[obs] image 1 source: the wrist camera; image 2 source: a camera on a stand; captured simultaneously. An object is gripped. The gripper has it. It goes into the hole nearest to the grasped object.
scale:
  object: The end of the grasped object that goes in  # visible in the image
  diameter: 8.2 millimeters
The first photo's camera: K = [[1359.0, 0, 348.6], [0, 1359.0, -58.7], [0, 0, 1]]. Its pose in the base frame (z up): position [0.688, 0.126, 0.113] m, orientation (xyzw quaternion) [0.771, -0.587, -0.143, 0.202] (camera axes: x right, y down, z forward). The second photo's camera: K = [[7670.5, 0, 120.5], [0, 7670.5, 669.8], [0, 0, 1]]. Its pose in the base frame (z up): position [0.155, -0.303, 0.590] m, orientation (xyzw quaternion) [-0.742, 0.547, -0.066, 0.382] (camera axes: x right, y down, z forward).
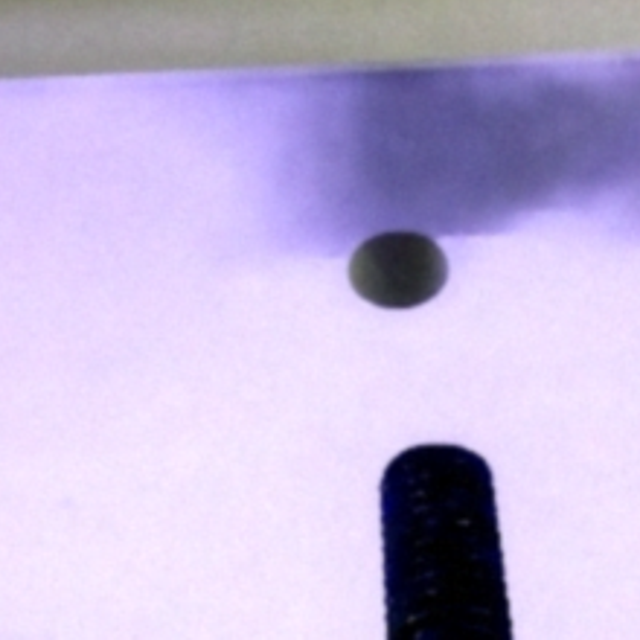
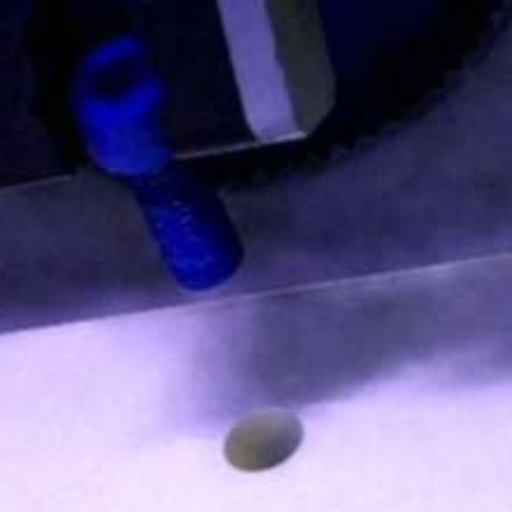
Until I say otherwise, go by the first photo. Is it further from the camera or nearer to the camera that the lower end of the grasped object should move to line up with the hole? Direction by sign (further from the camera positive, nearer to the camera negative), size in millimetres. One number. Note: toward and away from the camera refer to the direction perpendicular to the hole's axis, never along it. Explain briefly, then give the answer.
The first photo: leading end at (435, 476), hole at (398, 271)
The second photo: leading end at (207, 262), hole at (263, 439)
Let g be the gap along the axis, d the offset away from the first photo's camera, and s the offset to the right in the first photo
s ≈ 1.7 mm
In the first photo it looks 14.7 mm out along the axis: 0.67 g + 0.74 d - 0.01 s = 14.7
In the second photo it looks 19.5 mm out along the axis: 0.73 g - 0.64 d - 0.25 s = 19.5
Solving: g = 24.9 mm, d = -2.7 mm
Final answer: 2.7

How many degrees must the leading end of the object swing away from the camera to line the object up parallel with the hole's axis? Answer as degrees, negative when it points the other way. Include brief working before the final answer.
If it were straight, the object would be seen about 50° from end-on
It's seen about 50° from end-on
Its tail end leans 50 - 50 = 0°
Final answer: 0
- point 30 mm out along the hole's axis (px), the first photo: (418, 565)
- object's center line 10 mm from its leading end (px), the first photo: (444, 601)
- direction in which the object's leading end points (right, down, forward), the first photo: [0.00, -0.48, 0.88]
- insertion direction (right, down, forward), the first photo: [-0.02, -0.48, 0.88]
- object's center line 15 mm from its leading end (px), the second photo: (161, 166)
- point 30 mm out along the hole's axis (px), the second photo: (175, 252)
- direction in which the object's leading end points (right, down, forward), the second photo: [0.33, 0.63, 0.70]
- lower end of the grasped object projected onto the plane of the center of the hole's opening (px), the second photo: (279, 417)
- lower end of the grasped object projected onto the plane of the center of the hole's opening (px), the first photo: (415, 245)

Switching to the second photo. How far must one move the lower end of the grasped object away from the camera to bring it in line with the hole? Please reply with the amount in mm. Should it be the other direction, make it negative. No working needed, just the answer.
-2.0
